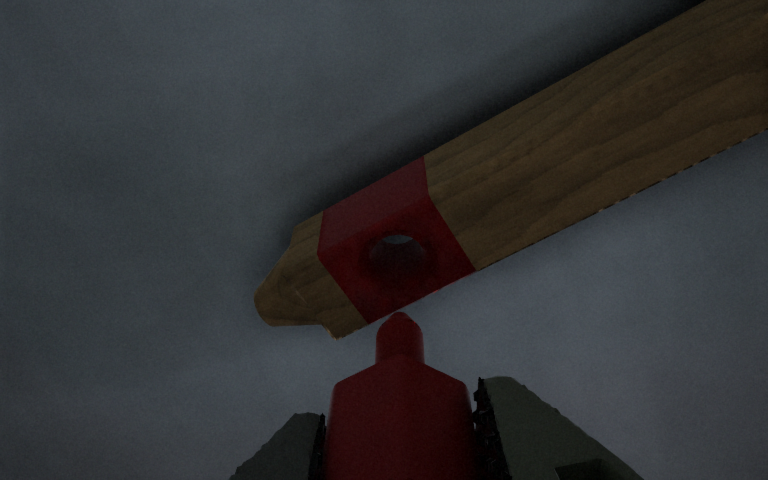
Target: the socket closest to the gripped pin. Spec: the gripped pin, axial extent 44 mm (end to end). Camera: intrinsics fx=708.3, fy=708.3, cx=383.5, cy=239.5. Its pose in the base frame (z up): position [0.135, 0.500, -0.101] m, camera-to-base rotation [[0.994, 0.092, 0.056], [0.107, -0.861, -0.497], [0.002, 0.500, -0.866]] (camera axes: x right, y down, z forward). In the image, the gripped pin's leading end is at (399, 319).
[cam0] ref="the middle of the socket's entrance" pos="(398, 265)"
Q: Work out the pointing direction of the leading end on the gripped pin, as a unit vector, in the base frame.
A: [0.03, -0.08, -1.00]
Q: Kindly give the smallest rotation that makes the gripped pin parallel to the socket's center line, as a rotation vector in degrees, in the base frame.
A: [4, 2, 0]
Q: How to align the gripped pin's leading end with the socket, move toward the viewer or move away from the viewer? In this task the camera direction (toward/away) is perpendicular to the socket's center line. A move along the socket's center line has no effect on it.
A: Toward
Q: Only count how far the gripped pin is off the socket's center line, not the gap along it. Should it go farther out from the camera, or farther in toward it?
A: Farther in toward the camera, 6.8 mm.
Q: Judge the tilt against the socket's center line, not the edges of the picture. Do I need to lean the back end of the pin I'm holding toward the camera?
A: No.
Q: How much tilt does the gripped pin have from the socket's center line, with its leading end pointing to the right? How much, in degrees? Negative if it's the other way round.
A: 1
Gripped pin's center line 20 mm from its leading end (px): (400, 402)
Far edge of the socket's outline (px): (399, 295)
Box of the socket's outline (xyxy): [361, 233, 434, 295]
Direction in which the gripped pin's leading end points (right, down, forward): [0.02, -0.43, 0.90]
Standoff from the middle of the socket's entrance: 5.0 mm
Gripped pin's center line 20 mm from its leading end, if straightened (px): (402, 411)
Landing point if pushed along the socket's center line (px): (398, 301)
